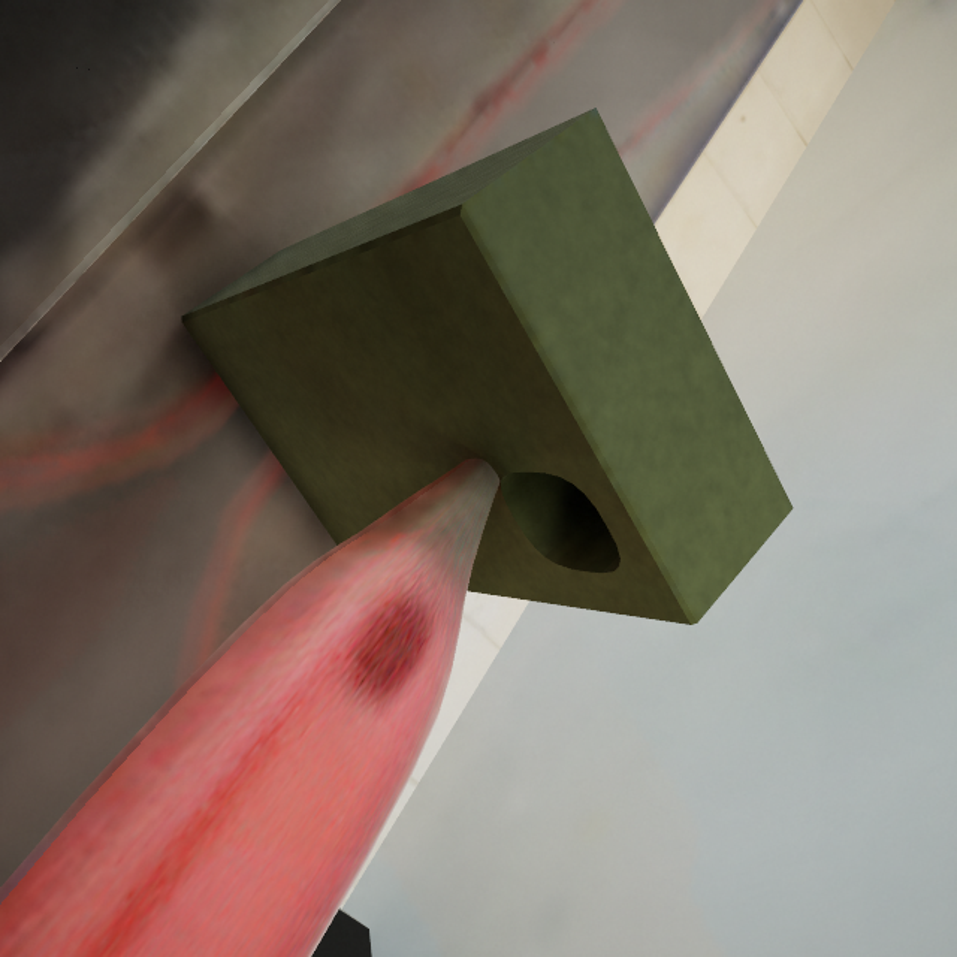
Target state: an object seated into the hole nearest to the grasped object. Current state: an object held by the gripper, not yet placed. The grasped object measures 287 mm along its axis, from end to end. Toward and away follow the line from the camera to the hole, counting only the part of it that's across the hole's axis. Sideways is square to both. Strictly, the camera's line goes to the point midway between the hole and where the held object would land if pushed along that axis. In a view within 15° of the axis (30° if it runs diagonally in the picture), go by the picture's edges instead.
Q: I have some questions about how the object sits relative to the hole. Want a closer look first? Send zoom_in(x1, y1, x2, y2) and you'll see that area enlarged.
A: zoom_in(230, 260, 720, 750)
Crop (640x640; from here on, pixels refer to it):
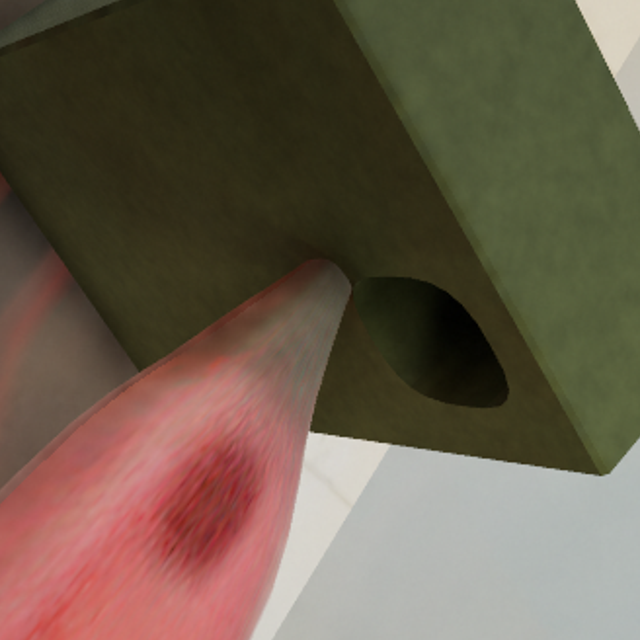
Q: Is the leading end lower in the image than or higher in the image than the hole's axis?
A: Higher
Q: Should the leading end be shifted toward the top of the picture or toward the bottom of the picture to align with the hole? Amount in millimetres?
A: 9.5 mm down
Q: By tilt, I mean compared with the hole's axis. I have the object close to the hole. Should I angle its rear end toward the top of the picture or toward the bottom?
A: Top
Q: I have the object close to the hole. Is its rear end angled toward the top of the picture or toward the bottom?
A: Bottom
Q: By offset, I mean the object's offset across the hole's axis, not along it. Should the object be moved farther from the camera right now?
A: No
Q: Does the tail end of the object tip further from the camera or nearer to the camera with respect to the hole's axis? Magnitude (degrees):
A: 6° nearer
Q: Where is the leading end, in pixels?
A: (327, 276)
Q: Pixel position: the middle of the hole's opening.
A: (428, 342)
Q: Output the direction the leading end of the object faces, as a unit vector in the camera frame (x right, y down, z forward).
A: [0.51, -0.66, 0.55]
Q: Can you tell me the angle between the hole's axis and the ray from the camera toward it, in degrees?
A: 61
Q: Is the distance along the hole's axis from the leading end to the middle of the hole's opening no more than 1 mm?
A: Yes
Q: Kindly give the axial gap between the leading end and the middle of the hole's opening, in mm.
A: 0.5
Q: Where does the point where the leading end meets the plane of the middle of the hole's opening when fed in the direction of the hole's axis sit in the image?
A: (331, 273)
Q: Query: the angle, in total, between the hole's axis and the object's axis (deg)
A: 10
